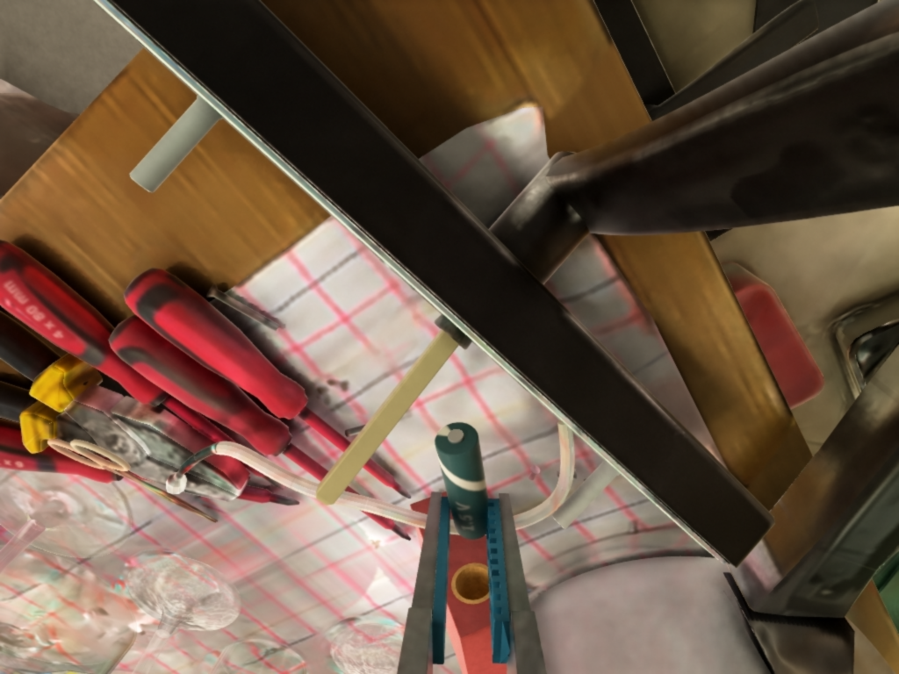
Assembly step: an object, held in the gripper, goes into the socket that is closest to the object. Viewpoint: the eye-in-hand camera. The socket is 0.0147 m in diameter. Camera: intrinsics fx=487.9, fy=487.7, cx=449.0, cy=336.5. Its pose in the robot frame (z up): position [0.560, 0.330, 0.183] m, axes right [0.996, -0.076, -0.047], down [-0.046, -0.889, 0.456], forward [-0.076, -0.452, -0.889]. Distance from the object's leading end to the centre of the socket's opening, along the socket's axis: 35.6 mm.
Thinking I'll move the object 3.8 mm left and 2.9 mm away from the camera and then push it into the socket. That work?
Not yet. Tilt the object's back end 10 deg away from the camera, pivoting on its leading end. Then make that move, and push it straight in.
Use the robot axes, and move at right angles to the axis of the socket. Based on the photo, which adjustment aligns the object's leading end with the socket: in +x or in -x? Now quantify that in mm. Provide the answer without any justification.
4.2 mm -x
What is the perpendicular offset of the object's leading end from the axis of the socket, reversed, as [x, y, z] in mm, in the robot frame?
[-4.2, -0.3, -2.3]
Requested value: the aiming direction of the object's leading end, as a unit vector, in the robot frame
[0.06, -0.98, -0.18]
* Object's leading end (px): (473, 522)
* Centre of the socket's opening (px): (473, 582)
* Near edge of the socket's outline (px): (476, 599)
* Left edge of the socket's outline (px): (455, 586)
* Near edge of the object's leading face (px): (476, 540)
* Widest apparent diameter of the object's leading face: 38 px
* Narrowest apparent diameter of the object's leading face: 34 px
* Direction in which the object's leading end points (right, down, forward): [0.14, 0.79, 0.60]
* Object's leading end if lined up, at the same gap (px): (462, 518)
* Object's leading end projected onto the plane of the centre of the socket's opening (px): (484, 587)
